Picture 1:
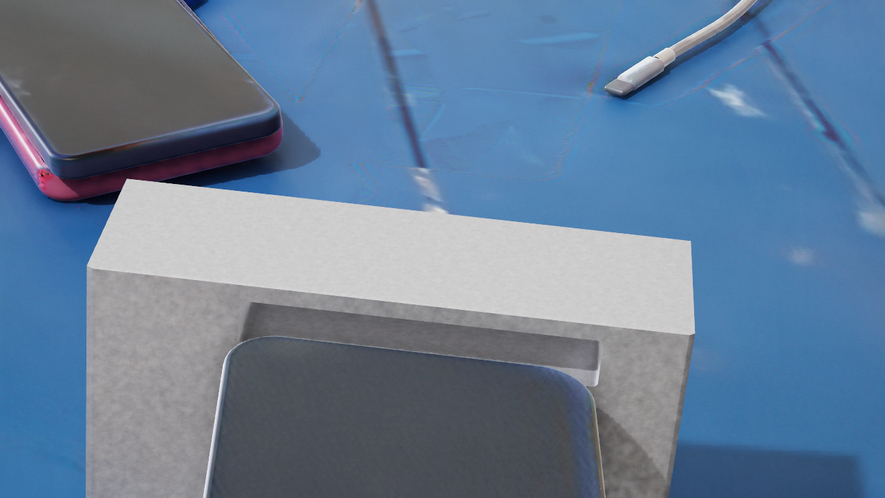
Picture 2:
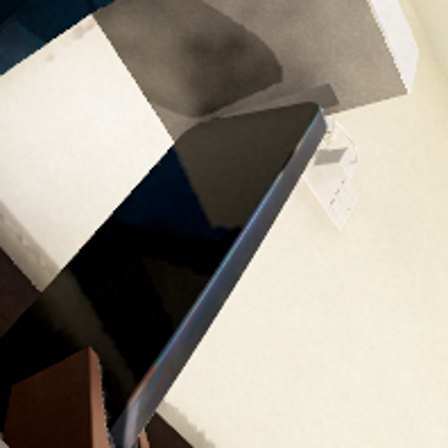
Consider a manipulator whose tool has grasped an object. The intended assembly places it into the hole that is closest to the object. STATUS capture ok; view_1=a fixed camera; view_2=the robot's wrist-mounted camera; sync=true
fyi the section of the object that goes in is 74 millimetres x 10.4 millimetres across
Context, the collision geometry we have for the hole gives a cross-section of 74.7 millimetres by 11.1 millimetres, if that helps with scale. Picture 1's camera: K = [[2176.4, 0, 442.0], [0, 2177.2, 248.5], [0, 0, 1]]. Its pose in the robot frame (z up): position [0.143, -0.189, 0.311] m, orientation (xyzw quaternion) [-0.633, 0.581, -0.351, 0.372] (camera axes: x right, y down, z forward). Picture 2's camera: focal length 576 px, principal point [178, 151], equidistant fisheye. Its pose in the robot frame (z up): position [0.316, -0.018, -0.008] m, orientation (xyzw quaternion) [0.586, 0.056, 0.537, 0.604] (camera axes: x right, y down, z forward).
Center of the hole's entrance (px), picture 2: [262, 114]
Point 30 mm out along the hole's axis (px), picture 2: [240, 153]
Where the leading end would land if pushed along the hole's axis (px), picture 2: [263, 111]
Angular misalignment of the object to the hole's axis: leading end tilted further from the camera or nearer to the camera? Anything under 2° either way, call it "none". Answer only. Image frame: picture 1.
none
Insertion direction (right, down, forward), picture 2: [0.42, -0.58, 0.70]
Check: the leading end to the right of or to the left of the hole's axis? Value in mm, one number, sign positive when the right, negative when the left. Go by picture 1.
-1.3
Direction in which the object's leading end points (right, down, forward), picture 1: [0.00, -0.51, 0.86]
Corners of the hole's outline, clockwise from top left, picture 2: [194, 124], [329, 83], [340, 104], [205, 142]
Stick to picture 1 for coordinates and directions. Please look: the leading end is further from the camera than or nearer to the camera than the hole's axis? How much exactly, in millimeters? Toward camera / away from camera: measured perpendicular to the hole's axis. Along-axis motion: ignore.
1.6 mm further
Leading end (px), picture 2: [258, 120]
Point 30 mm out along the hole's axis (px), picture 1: [405, 423]
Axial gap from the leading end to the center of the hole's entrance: 7.8 mm
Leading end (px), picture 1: [408, 369]
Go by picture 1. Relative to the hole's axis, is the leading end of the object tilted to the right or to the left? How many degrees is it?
5° left
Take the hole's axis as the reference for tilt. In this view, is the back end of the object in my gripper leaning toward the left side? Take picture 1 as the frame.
No
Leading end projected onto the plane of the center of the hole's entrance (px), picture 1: [411, 349]
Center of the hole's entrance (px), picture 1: [419, 344]
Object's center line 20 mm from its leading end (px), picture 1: [407, 426]
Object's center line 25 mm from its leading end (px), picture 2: [234, 152]
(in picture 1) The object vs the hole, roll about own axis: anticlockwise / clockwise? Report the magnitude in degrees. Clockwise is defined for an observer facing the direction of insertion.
3° clockwise
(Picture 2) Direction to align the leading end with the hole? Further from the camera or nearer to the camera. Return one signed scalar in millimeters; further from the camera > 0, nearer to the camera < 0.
2.1
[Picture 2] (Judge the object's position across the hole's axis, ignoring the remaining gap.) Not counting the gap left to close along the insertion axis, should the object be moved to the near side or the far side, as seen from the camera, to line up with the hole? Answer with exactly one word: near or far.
far
